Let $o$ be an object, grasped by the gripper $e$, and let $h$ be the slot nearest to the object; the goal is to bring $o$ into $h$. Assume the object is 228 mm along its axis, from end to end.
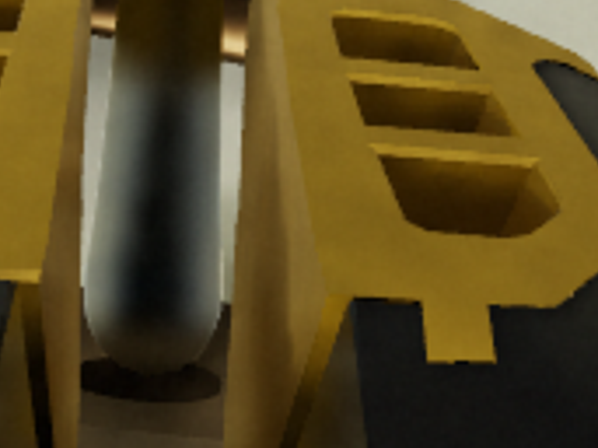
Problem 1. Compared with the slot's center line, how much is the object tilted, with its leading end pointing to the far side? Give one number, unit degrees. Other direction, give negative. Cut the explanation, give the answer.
2
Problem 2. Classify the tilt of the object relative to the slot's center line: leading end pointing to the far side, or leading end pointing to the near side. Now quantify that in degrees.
far side, 2 degrees
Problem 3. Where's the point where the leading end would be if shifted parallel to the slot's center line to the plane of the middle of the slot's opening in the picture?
(148, 369)
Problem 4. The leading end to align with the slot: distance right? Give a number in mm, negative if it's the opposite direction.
-0.1
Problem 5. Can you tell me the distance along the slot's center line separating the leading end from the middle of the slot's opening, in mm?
1.0 mm
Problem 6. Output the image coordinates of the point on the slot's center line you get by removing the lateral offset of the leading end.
(147, 374)
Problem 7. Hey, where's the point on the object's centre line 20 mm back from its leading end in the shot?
(156, 255)
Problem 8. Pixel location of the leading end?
(148, 364)
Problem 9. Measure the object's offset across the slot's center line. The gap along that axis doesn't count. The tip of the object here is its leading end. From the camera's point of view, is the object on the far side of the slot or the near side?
The far side
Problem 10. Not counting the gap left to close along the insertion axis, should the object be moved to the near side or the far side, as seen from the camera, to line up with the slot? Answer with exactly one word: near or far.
near
